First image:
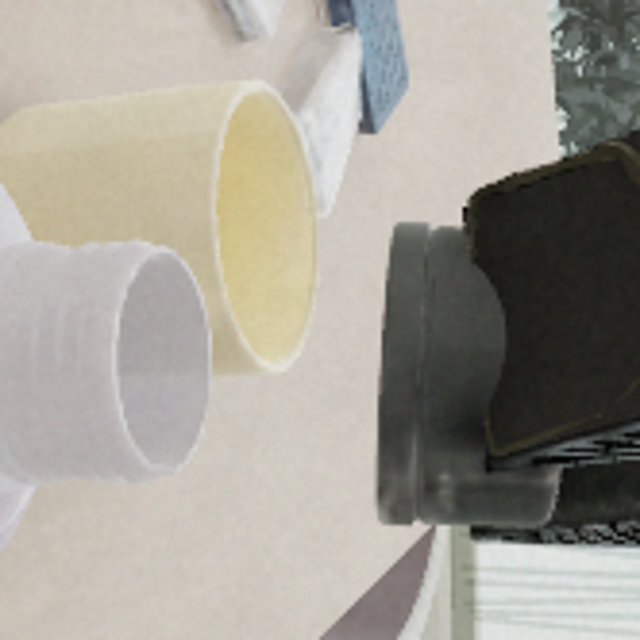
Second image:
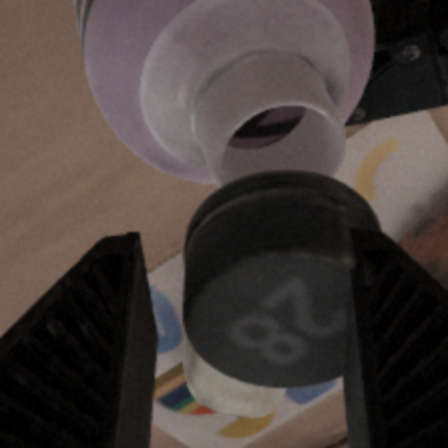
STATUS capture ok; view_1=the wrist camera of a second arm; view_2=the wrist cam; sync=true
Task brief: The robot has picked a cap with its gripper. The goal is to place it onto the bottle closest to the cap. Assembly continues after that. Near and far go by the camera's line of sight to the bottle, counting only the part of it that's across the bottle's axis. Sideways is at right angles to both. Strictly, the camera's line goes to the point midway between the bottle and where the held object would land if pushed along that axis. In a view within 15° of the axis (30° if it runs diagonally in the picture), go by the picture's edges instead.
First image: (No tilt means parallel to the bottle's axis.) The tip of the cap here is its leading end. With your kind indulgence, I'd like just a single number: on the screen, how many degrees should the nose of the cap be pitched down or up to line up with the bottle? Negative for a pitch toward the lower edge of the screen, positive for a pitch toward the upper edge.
-4°

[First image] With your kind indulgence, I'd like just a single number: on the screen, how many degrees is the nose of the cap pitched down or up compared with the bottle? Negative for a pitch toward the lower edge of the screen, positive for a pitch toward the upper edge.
+4°

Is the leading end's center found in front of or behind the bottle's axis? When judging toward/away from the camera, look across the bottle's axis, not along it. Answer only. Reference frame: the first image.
Behind

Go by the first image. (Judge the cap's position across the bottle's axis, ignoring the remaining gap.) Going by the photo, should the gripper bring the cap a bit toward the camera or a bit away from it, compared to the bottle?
A bit toward the camera, 6 mm.

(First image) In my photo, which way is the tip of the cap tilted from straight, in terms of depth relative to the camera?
Toward the camera

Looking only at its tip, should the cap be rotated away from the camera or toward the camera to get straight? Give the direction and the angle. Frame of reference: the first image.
Away from the camera, 13°
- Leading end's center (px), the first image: (387, 372)
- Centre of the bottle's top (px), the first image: (165, 361)
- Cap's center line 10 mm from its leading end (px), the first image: (486, 377)
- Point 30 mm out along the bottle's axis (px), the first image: (451, 357)
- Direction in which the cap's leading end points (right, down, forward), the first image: [-0.97, -0.04, 0.24]
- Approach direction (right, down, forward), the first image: [-0.89, 0.04, 0.45]
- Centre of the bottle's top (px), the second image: (281, 158)
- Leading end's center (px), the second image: (283, 245)
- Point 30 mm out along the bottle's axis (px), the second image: (334, 269)
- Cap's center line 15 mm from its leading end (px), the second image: (286, 316)
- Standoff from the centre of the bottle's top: 22 mm
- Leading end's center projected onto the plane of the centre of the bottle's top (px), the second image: (249, 165)
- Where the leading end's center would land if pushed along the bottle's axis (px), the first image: (188, 374)

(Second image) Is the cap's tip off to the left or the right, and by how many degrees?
The right, 13°

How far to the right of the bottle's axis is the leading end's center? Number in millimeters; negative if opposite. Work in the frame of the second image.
-6

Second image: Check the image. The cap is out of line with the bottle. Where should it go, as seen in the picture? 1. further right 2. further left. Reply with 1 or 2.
1
